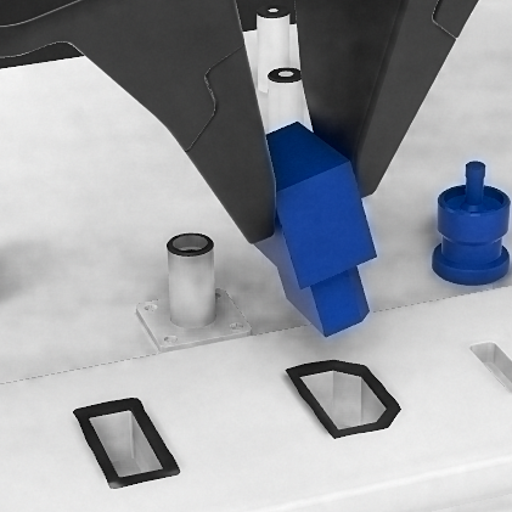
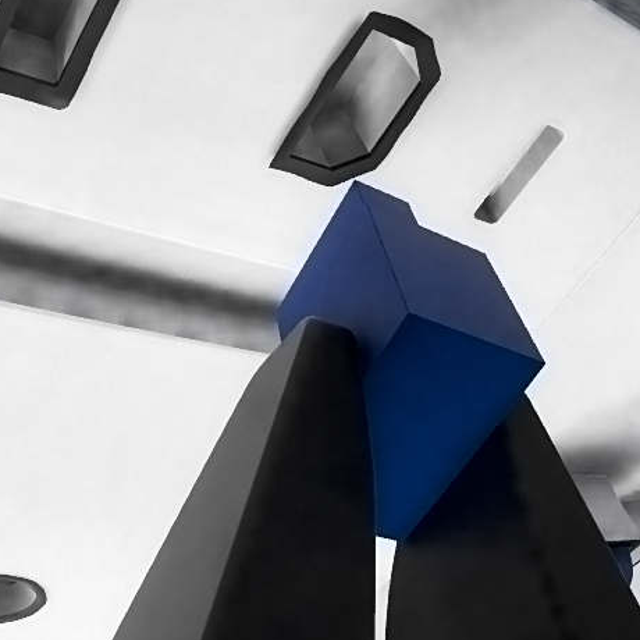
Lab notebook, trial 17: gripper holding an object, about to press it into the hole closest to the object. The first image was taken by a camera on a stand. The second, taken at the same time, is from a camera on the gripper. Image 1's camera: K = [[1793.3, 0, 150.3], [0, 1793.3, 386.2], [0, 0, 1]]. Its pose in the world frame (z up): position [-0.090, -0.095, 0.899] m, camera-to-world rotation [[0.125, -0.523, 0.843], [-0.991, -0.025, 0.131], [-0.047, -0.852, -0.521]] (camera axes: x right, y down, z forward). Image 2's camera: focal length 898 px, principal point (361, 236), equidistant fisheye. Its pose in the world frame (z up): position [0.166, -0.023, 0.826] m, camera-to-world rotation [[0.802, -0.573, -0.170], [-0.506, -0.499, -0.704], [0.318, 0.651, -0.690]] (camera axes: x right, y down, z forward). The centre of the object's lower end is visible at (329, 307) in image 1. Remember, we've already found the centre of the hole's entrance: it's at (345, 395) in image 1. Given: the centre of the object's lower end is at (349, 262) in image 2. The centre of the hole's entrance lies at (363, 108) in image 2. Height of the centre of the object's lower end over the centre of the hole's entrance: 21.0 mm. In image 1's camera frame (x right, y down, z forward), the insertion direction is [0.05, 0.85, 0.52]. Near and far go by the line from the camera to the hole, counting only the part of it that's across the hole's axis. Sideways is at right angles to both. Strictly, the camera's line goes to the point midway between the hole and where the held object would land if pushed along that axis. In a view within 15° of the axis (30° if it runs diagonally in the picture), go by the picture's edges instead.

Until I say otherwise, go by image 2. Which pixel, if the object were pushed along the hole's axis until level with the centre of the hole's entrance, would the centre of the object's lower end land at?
(293, 140)

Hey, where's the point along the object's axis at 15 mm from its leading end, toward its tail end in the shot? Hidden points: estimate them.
(378, 355)

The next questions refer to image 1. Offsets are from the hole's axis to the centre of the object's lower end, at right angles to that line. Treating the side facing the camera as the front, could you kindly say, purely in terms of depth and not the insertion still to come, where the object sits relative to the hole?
In front of it

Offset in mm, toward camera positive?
8.6 mm

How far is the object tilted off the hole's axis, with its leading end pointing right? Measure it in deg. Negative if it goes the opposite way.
15

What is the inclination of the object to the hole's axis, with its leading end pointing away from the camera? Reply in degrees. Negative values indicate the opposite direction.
0

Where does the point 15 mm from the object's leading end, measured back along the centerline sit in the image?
(304, 220)

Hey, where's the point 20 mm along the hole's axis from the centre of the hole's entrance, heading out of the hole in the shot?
(347, 286)

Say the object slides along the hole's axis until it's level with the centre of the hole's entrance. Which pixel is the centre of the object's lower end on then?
(328, 423)

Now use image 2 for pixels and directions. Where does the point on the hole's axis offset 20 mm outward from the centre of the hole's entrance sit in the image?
(428, 217)

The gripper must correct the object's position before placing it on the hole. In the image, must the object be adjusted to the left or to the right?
To the right

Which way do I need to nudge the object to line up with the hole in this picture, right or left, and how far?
Right, 8.9 mm
